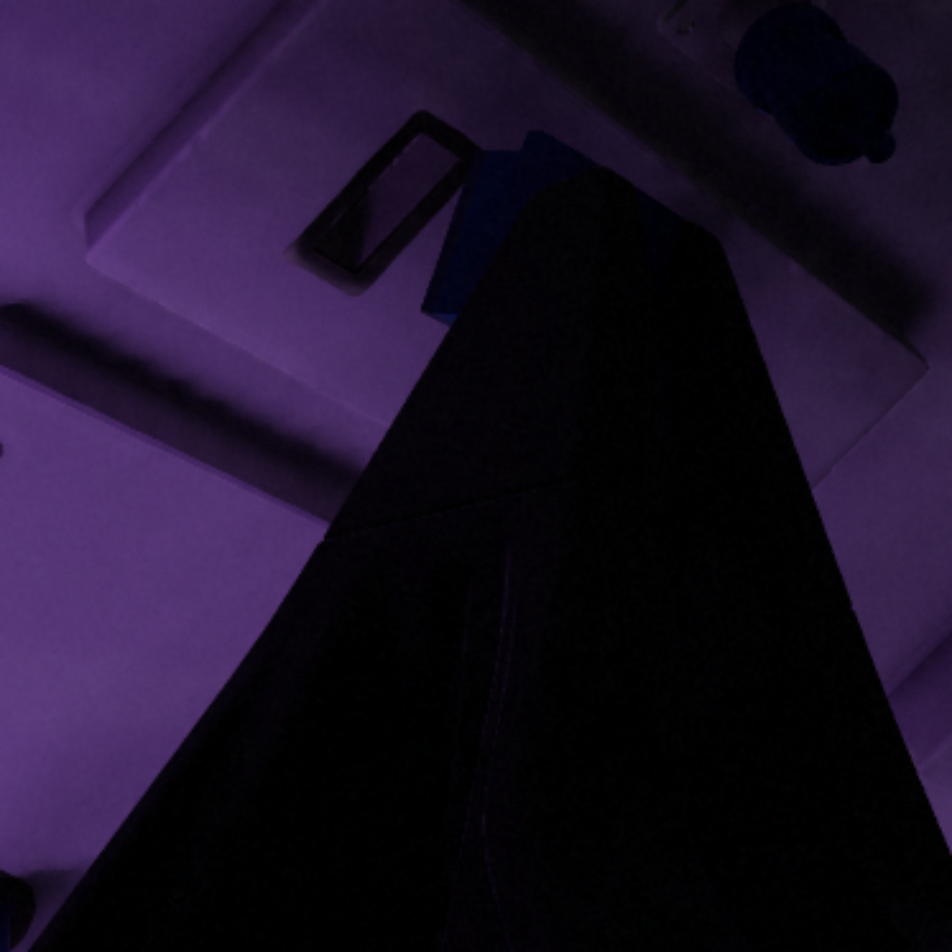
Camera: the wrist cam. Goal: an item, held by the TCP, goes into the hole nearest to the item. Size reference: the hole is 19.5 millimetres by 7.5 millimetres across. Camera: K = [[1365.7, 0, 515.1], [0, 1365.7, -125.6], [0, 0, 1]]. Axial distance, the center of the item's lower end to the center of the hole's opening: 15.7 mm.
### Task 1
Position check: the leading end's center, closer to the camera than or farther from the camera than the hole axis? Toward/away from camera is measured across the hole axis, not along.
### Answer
Closer
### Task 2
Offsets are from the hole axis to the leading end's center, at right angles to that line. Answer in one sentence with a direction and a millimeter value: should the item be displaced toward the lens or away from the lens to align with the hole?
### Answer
It should be displaced 3 mm away from the lens.
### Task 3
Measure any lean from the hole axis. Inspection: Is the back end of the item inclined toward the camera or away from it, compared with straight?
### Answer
The back end is inclined 20° toward the camera.
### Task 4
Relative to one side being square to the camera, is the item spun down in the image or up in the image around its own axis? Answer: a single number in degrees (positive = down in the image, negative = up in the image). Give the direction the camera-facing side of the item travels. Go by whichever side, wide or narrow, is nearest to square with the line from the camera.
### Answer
-21
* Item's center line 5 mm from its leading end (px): [499, 242]
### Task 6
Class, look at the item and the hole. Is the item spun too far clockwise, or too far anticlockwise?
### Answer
anticlockwise
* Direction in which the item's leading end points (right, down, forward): [-0.66, 0.17, 0.73]
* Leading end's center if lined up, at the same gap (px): [420, 287]
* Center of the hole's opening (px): [388, 204]
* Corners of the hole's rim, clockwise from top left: [420, 130], [464, 161], [355, 276], [310, 249]
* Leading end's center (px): [469, 241]
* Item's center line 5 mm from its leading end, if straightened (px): [482, 269]
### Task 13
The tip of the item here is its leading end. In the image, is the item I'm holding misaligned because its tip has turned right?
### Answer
No
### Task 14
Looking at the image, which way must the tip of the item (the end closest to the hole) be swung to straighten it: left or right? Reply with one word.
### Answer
right
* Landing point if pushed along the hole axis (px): [432, 162]
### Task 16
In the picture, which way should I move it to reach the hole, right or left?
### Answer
left
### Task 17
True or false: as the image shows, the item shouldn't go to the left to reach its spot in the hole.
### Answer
False
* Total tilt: 38°
